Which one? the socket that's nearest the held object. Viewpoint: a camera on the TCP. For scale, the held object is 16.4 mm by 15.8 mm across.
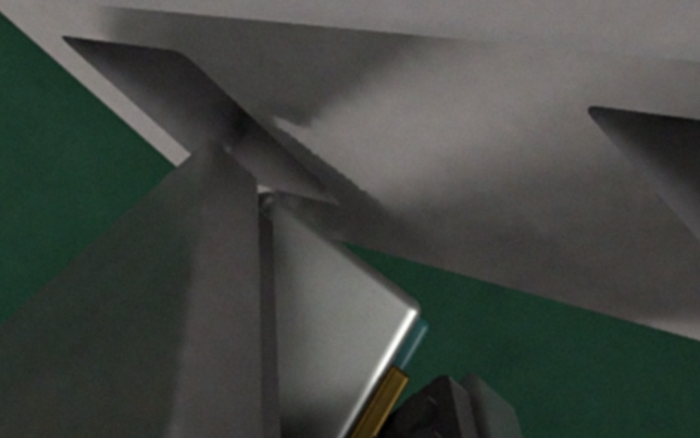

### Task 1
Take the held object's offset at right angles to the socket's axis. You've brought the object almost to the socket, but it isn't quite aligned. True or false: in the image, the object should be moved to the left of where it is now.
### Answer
True
